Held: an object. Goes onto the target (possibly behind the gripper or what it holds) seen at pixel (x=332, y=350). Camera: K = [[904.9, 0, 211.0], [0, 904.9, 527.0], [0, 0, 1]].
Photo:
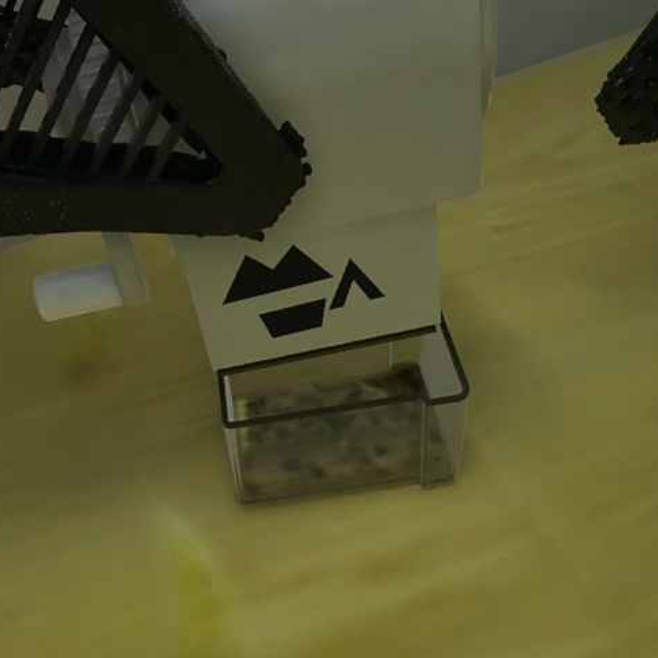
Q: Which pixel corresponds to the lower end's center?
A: (311, 290)

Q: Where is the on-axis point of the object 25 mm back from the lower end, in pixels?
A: (296, 191)

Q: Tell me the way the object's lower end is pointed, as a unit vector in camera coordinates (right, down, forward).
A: [0.21, 0.64, 0.73]

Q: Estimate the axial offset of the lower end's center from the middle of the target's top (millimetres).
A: 15.8

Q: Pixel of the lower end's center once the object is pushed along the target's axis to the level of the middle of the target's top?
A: (317, 344)

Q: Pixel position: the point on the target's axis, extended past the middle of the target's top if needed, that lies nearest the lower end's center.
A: (327, 295)

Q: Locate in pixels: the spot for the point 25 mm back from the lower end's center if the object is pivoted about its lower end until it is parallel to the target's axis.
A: (301, 190)

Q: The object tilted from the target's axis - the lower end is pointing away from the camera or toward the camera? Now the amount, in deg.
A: 0°

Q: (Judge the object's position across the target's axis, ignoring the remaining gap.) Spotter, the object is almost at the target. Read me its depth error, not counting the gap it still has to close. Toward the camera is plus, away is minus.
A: -2.9 mm

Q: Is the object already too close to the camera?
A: No

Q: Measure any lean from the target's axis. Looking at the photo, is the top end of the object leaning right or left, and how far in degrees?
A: Left, 3°

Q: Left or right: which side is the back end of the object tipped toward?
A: Left

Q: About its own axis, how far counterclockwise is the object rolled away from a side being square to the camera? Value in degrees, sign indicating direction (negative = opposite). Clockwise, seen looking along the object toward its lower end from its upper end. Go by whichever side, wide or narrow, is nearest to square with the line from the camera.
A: +2
